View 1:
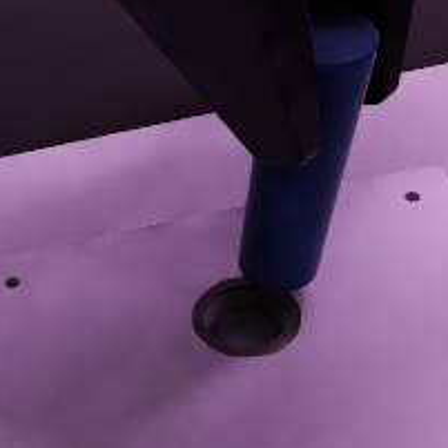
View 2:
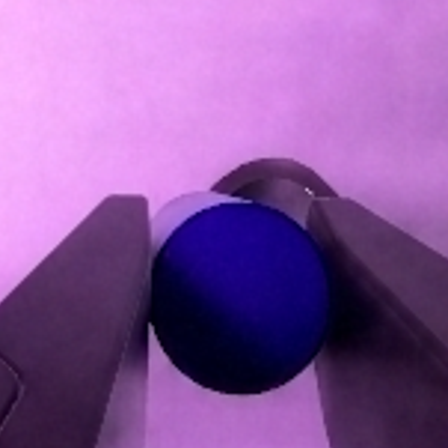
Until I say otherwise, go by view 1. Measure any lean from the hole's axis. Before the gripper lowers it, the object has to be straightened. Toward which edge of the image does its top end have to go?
Left
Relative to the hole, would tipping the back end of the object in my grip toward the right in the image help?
No
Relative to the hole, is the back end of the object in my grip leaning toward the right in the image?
Yes
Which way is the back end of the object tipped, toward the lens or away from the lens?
Toward the lens
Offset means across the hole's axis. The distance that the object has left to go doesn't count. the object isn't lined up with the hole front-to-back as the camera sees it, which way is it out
back, away from the camera
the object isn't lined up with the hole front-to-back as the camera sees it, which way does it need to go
forward, toward the camera
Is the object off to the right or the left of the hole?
It's off to the right.
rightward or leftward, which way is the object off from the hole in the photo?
rightward
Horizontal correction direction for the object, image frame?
left
